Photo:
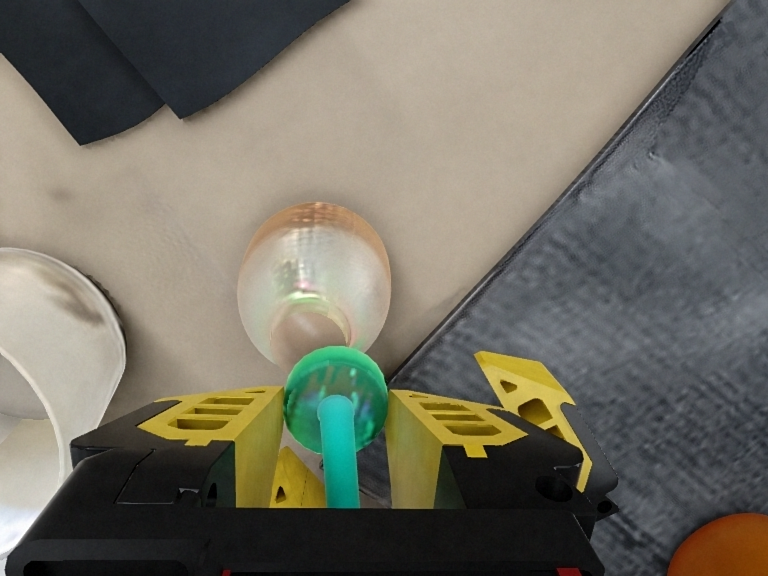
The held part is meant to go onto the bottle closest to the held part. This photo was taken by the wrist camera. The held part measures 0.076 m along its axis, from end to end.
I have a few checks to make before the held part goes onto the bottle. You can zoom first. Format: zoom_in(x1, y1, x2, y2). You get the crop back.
zoom_in(190, 216, 550, 576)
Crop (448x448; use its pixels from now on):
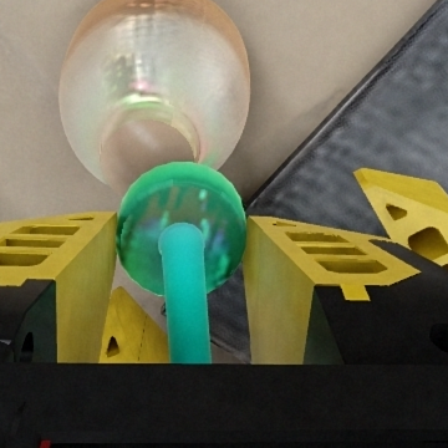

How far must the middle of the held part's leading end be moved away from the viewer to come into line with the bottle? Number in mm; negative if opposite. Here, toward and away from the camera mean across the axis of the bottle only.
-12

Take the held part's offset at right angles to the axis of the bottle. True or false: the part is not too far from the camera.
False

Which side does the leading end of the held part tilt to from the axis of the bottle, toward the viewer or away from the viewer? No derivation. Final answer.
away
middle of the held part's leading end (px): x=181, y=219
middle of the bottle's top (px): x=148, y=162
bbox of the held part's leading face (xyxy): [118, 160, 243, 275]
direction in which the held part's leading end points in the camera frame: [-0.09, -0.23, 0.97]
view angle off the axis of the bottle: 26 degrees
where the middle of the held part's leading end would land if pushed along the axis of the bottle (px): x=181, y=202
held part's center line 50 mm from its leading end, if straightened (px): x=184, y=366
